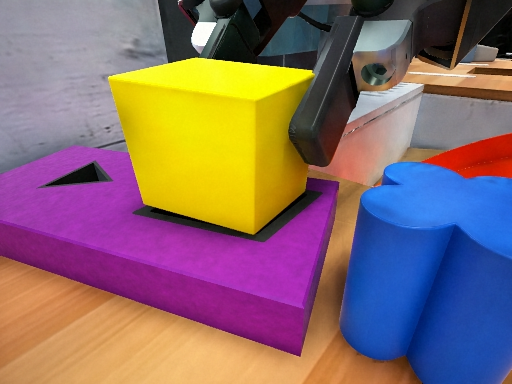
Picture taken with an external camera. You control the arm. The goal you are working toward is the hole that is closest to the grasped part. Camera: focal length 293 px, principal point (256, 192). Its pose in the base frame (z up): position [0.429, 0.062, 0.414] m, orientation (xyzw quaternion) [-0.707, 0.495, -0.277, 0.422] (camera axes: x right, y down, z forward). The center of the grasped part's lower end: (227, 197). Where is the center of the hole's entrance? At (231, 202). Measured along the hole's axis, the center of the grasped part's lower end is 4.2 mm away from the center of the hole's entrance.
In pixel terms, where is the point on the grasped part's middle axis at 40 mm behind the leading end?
(220, 75)
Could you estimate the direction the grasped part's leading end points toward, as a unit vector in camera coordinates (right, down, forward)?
[-0.02, 0.80, 0.60]
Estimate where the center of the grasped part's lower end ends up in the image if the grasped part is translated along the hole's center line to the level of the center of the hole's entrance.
(228, 207)
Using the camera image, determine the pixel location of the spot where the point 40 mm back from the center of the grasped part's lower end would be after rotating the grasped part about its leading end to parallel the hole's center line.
(216, 71)
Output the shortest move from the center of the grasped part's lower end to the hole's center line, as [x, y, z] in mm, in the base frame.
[3.7, 0.5, 0.0]
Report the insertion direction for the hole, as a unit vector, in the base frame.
[0.00, 0.00, -1.00]
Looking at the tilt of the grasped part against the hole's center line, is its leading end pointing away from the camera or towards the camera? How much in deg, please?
away, 7°
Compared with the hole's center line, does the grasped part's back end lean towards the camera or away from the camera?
towards
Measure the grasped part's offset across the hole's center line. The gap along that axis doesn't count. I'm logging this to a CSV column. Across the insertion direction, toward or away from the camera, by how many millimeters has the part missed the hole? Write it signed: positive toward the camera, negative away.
3.5
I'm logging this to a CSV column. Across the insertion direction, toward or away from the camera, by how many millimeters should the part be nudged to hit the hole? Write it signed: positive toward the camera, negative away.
-3.5
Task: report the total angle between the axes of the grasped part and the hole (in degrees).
8°
